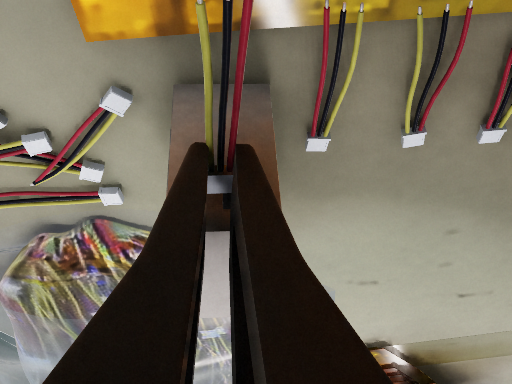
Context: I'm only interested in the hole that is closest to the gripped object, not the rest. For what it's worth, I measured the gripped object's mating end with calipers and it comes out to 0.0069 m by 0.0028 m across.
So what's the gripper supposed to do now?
Swing the gripped object's tail end 3.8° to the left, pivoting on its leading end. Turn it 3.8° clockwise, as seen from its tail end. Move the gripped object 5 mm to the right and 1 mm away from the viewer. Then guide it straight in.
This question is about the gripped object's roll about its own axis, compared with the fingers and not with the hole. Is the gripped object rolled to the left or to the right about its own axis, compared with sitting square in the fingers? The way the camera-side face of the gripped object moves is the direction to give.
right
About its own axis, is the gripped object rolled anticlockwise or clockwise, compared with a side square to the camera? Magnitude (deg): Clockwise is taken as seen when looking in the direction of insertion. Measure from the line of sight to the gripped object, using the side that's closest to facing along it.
anticlockwise, 7.6°
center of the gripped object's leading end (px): (219, 189)
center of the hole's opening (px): (242, 200)
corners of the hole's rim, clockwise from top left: (222, 192), (261, 191), (262, 208), (222, 209)
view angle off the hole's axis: 35.6°
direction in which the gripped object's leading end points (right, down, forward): [-0.10, 0.60, 0.80]
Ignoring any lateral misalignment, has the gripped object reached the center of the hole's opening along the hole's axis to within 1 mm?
no
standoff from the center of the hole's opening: 6 mm
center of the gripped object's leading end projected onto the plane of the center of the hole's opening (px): (219, 205)
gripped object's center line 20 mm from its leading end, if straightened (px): (216, 121)
